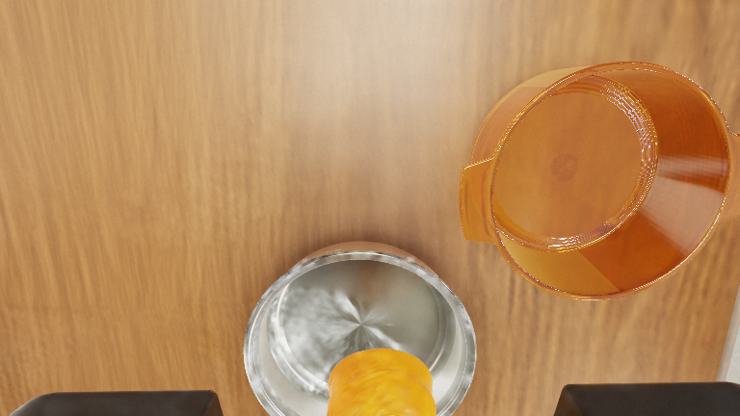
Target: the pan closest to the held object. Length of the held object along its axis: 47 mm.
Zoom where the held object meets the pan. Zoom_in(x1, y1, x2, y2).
zoom_in(220, 6, 630, 416)
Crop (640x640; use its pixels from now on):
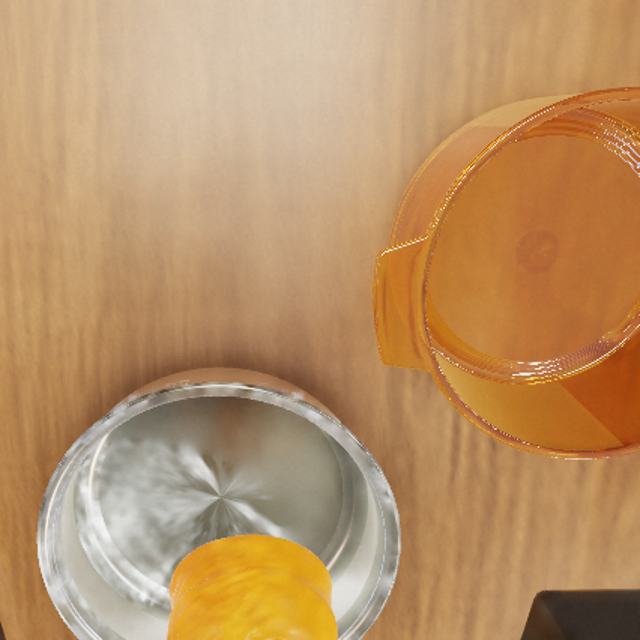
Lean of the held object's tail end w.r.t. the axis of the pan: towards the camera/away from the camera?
away
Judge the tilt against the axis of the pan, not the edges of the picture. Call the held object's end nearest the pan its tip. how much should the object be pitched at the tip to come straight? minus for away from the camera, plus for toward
-15°
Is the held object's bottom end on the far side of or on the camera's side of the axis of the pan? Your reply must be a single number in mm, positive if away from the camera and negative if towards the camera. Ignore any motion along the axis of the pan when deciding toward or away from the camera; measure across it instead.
-5.7
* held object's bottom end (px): (250, 587)
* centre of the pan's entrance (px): (218, 552)
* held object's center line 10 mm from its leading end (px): (251, 625)
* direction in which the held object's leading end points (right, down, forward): [0.00, -0.52, 0.85]
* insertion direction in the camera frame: [0.00, -0.29, 0.96]
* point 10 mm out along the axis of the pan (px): (218, 576)
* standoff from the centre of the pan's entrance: 21.4 mm
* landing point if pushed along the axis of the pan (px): (248, 534)
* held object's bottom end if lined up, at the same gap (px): (216, 607)
